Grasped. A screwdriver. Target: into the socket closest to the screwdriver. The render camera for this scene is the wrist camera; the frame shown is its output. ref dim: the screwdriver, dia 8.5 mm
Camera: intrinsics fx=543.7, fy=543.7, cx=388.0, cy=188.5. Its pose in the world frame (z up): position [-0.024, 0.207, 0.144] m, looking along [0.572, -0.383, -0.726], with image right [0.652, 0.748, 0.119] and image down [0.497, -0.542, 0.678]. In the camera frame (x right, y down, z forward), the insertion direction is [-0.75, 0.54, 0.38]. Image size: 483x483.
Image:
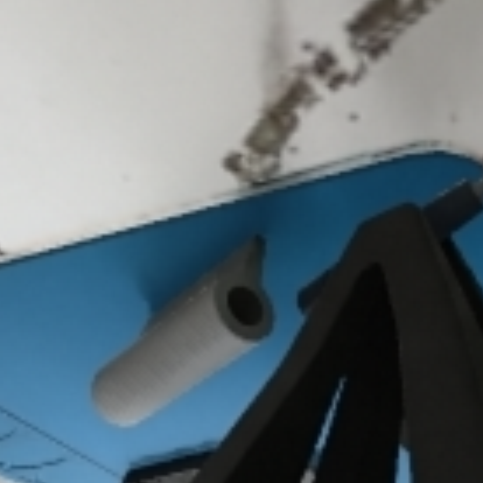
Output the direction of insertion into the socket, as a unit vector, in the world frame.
[0.00, -1.00, 0.00]
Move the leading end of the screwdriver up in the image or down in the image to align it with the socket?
Up
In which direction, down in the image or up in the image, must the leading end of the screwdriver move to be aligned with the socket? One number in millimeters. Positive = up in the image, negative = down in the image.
8
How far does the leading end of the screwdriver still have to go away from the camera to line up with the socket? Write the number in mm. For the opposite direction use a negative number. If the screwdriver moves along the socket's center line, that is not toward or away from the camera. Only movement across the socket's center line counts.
-7
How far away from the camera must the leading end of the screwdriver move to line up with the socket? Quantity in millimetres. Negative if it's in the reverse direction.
-7
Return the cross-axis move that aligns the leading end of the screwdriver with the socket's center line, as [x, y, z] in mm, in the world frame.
[-10.5, 0.0, -0.2]
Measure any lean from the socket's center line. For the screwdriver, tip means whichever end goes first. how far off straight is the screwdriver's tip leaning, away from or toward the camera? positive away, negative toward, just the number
-5°
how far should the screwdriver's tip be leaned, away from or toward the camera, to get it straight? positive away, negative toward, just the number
+5°
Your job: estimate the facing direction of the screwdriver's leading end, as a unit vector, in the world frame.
[-0.06, -1.00, 0.06]
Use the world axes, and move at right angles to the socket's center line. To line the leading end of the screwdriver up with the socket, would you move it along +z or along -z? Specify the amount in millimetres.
0 mm
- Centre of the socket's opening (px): (245, 305)
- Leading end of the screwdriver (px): (307, 306)
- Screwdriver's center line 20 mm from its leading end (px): (375, 260)
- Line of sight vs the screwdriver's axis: 58°
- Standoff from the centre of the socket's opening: 8 mm
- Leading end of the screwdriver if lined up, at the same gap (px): (271, 287)
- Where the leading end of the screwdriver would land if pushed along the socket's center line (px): (282, 323)
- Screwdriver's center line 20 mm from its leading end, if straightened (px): (373, 263)
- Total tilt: 5°
